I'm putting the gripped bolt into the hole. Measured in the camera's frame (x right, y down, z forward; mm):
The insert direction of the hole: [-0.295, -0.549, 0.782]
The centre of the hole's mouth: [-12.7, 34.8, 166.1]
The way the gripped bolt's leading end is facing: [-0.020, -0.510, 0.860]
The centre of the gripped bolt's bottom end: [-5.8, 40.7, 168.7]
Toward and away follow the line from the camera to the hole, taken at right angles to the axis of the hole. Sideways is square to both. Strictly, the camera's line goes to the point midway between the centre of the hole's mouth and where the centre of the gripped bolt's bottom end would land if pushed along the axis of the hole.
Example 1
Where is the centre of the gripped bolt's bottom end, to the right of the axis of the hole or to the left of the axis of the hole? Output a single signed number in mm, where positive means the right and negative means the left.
4.8
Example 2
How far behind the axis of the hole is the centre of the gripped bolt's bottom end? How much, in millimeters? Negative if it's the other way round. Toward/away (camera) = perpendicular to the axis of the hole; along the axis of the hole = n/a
7.4
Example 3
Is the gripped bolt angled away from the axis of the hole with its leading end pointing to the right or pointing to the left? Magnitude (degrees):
14.7° right
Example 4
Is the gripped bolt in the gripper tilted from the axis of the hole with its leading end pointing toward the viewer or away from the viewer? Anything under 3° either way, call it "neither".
away
